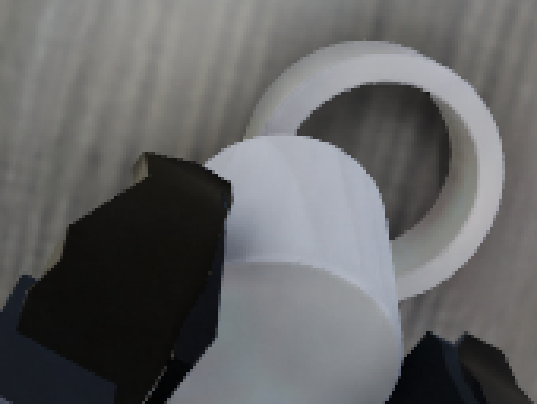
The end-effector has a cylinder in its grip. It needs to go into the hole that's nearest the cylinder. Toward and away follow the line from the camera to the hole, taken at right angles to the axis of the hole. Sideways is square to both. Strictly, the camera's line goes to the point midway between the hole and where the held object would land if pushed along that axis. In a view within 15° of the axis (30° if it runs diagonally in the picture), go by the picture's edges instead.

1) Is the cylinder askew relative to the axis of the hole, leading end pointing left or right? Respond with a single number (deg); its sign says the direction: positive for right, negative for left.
+13

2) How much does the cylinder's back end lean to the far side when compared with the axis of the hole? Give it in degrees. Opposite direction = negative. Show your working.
Leading end at (283, 225)
30 mm back along its center line: (273, 363)
If it were straight, that would be at (317, 317)
The difference has a component of 22.9 px to the far side
At about 7.97 px/mm, that's 22.9 / 7.97 = 2.9 mm
Its back end leans asin(2.9 / 30) = 6° that way, so its leading end points to the near side
So: +6
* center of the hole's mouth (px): (381, 185)
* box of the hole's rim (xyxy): [278, 83, 479, 280]
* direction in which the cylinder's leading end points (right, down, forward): [0.10, -0.34, 0.94]
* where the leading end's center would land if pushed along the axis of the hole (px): (275, 205)
